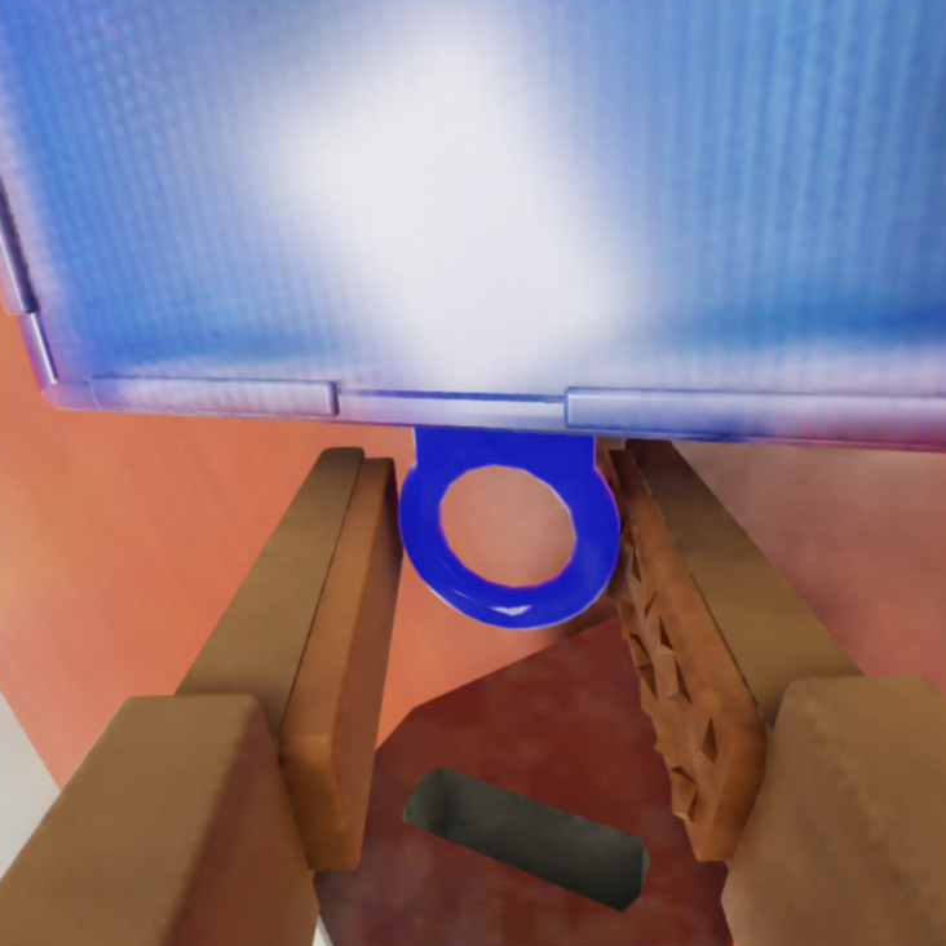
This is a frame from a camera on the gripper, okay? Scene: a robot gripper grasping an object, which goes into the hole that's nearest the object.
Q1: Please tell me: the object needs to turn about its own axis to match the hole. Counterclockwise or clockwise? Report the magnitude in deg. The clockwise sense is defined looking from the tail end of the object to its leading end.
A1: Clockwise, 9.3°

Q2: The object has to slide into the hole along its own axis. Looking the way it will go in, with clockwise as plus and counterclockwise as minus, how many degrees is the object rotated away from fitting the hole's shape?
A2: -9.3°

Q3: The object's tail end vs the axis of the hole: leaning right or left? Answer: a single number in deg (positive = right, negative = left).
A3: 0.7

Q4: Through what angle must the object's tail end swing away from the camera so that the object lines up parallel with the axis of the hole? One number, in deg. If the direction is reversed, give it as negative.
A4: 3.2

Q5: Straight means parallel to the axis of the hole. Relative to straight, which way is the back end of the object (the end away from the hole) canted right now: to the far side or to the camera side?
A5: Camera side

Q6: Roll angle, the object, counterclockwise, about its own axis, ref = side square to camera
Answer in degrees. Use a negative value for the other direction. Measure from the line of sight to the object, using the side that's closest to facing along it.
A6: -15.9

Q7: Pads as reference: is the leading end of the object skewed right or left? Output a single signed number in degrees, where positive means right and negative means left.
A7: 1.0

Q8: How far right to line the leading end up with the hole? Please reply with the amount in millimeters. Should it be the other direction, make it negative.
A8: 0.2

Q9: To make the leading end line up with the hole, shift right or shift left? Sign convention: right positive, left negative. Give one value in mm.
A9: 0.2

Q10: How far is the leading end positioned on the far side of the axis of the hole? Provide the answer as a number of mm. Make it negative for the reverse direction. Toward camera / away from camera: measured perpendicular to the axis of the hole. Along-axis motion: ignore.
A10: 4.2

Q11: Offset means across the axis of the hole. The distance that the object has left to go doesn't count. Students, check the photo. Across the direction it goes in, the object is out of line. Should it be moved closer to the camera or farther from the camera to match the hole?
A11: Closer
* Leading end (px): (507, 624)
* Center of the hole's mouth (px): (519, 829)
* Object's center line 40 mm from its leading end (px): (493, 173)
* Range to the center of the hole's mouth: 7.5 cm
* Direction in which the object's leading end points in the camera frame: [0.05, 0.92, 0.38]
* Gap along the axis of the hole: 21.9 mm
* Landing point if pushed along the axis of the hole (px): (515, 797)
